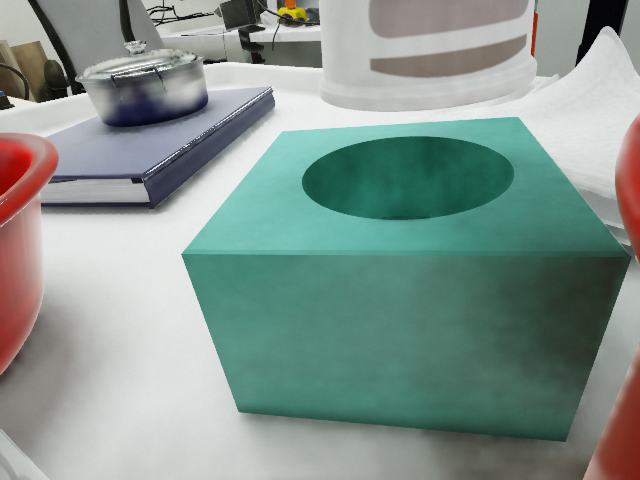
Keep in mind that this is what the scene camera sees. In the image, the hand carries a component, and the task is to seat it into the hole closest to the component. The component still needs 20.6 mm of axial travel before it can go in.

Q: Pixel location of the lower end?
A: [420, 82]
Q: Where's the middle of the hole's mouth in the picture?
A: [402, 169]
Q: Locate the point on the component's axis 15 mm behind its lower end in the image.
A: [420, 5]
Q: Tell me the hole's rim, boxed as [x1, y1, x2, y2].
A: [302, 136, 514, 219]
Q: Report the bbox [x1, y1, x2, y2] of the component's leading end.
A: [319, 60, 535, 112]
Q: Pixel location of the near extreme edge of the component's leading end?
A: [422, 111]
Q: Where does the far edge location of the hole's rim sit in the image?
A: [403, 136]
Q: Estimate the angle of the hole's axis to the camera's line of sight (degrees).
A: 67.2°
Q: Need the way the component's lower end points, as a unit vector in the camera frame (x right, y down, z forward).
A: [0.13, 0.84, 0.53]
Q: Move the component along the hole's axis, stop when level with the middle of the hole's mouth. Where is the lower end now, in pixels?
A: [419, 168]
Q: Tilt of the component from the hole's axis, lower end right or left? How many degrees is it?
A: right, 0.6°
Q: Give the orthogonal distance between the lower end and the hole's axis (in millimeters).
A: 4.1 mm
